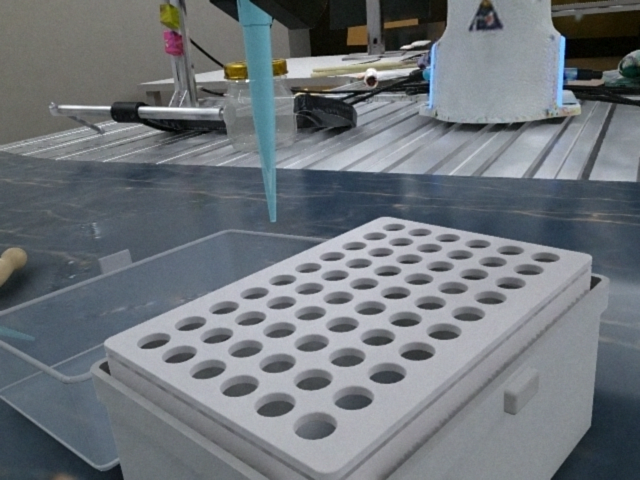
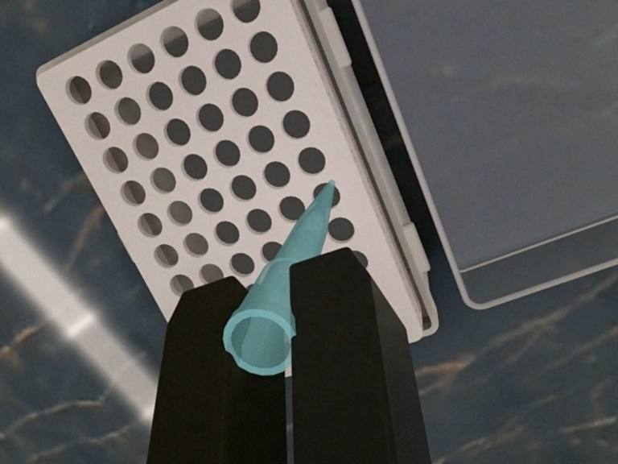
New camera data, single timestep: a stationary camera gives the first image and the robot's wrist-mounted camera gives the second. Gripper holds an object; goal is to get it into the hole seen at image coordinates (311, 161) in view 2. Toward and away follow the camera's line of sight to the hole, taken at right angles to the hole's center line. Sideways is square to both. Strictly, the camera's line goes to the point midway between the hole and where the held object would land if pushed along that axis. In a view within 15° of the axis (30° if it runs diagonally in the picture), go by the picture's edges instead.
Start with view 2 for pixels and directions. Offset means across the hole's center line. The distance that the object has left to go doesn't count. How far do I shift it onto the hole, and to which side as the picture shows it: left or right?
7.3 mm to the left
